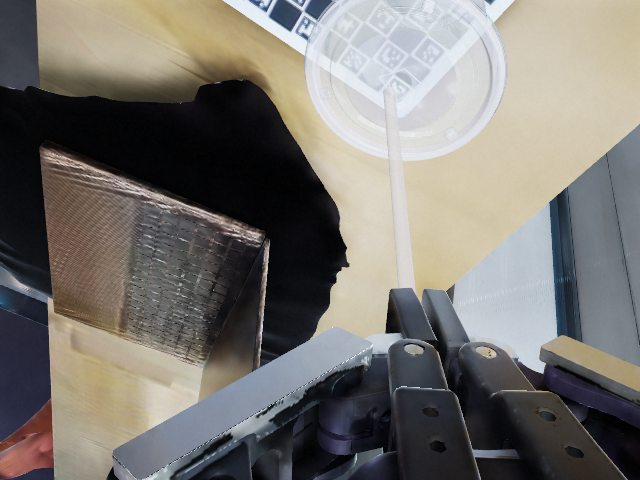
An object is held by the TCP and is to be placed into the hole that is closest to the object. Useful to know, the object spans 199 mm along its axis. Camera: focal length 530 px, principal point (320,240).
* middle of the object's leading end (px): (389,91)
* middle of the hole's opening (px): (397,84)
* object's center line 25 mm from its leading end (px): (391,122)
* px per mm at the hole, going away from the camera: 1.8
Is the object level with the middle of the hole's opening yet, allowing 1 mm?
no
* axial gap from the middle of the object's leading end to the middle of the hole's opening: 6 mm
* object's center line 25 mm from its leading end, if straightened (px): (381,121)
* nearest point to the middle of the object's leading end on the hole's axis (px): (396,91)
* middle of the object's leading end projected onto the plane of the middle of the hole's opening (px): (391,84)
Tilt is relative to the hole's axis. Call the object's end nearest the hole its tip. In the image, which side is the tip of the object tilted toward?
Left
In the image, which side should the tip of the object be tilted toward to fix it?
Right
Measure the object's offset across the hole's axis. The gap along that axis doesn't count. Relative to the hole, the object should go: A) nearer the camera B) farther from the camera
A
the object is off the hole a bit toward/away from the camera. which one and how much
away, 1 mm
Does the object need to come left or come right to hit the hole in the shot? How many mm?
Right, 3 mm
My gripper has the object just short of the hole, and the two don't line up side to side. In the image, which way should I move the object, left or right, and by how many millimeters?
Right, 3 mm
